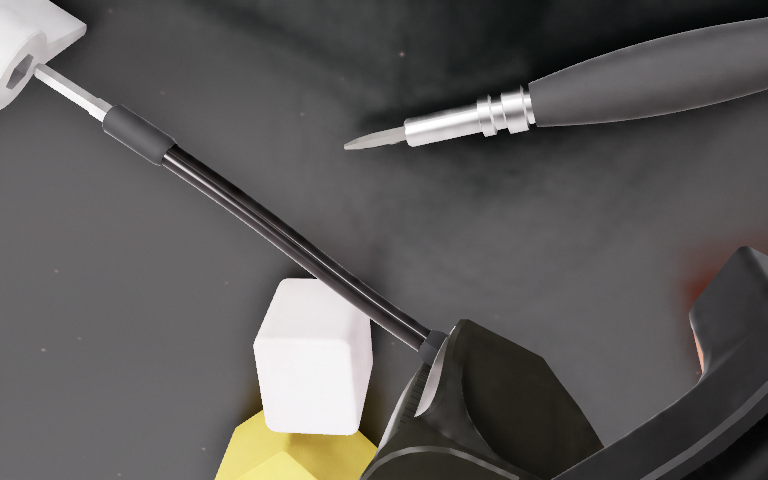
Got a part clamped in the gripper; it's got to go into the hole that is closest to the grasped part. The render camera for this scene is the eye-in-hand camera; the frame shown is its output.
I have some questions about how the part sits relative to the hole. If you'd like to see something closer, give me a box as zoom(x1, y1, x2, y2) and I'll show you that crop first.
zoom(0, 0, 200, 200)
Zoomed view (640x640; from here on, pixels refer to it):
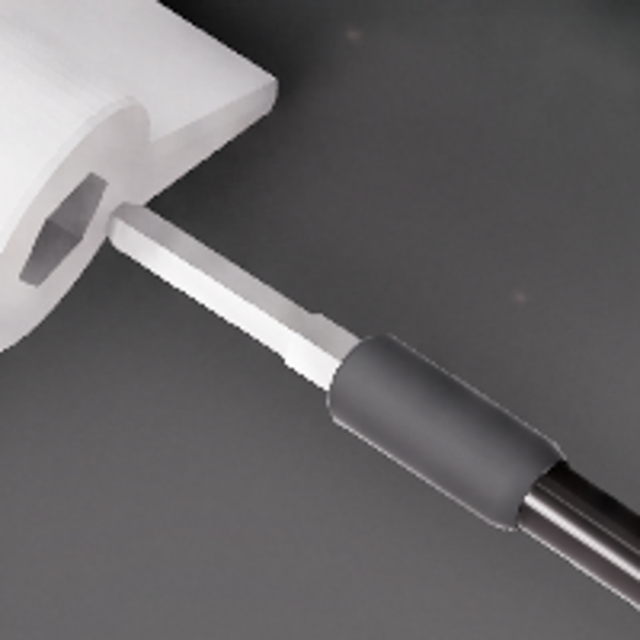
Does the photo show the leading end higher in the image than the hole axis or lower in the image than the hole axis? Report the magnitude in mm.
Higher, 3 mm
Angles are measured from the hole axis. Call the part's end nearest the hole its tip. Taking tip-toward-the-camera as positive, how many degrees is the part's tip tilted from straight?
-14 degrees
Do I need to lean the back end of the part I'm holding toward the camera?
No.
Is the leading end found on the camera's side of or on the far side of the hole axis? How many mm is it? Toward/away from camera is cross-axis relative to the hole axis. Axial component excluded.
Far side, 1 mm
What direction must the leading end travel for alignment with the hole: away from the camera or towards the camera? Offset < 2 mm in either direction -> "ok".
ok
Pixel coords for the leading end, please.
[117, 218]
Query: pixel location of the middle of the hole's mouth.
[64, 230]
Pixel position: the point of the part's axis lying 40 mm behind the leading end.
[587, 534]
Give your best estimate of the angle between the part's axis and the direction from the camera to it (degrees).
62 deg
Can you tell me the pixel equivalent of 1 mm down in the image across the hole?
14.5
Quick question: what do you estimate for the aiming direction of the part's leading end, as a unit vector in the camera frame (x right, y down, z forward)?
[-0.83, -0.55, 0.06]
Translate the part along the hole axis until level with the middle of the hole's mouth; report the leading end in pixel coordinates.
[87, 199]
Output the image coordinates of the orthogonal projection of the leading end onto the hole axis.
[94, 248]
